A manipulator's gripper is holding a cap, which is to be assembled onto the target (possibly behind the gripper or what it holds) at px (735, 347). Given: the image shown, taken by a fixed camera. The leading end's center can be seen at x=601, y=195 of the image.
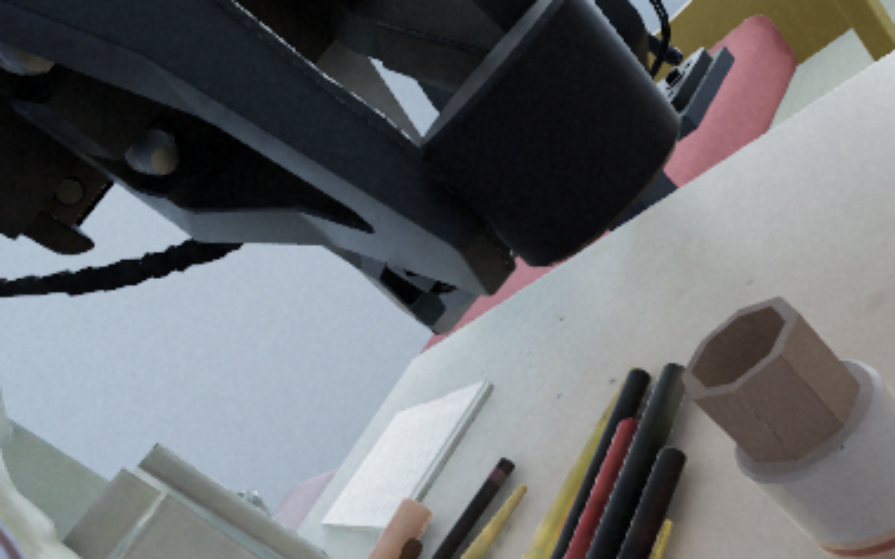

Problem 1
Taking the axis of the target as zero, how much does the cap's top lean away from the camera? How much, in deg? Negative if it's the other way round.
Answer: -4.3

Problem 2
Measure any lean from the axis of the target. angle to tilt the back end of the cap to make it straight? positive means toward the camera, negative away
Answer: -4.3°

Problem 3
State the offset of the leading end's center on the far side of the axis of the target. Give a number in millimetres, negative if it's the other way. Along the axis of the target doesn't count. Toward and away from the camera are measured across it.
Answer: -1.4

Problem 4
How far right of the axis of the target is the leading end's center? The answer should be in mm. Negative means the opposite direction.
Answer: 0.5

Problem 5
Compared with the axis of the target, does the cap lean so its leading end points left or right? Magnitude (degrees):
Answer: Left, 1.6 degrees

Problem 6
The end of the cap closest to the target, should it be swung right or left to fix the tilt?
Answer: It should be swung right.
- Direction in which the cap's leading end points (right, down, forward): [0.70, 0.57, 0.42]
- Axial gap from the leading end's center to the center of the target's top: 23.7 mm
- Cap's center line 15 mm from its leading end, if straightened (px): x=491, y=78
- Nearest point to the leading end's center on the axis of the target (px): x=595, y=197
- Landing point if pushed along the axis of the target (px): x=743, y=348
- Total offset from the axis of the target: 1.5 mm
